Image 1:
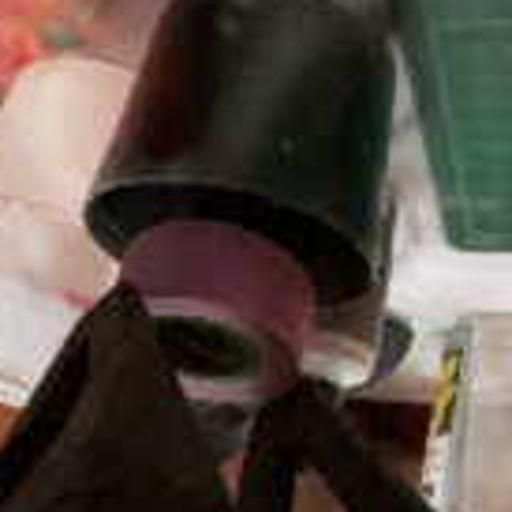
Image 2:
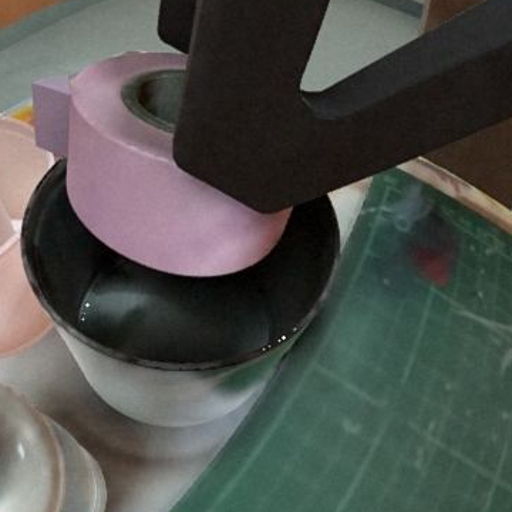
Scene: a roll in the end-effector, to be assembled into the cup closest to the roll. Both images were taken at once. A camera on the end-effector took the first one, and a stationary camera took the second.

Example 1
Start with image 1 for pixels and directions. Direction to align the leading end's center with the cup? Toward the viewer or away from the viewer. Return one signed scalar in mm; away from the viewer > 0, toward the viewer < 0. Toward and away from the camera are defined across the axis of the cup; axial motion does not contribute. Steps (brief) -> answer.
Image 1: leading end at [219, 281], cup at [226, 255]
Image 2: leading end at [180, 188], cup at [181, 210]
Let g be the gap along the axis, d the offset away from image 1's camera, and s the offset to the right in image 1
s ≈ 0.0 mm
In image 1 it looks 5.8 mm out along the axis: 0.92 g + 0.38 d = 5.8
In image 2 it looks -0.2 mm across the axis (right is positive): -0.84 d + 0.54 s = -0.2
Solving: g = 6.2 mm, d = 0.2 mm
Answer: -0.2

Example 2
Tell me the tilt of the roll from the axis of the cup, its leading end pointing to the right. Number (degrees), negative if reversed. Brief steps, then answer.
Leading end at [219, 281]
10 mm back along its center line: [208, 320]
If it were straight, that would be at [208, 324]
The difference has a component of 1.1 px to the left
At about 4.85 px/mm, that's 1.1 / 4.85 = 0.2 mm
Its back end leans asin(0.2 / 10) = 1° that way, so its leading end points to the right
Answer: 1

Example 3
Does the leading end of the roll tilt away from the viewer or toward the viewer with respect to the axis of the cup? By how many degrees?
away, 12 degrees

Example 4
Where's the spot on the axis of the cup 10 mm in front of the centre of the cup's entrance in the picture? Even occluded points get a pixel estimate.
[215, 297]

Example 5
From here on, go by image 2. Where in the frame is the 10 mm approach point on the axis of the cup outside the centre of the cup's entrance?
[181, 172]

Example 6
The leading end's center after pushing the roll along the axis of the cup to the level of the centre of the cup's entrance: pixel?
[179, 210]

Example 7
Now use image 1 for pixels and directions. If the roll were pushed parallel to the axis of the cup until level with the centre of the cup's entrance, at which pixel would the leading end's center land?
[226, 256]
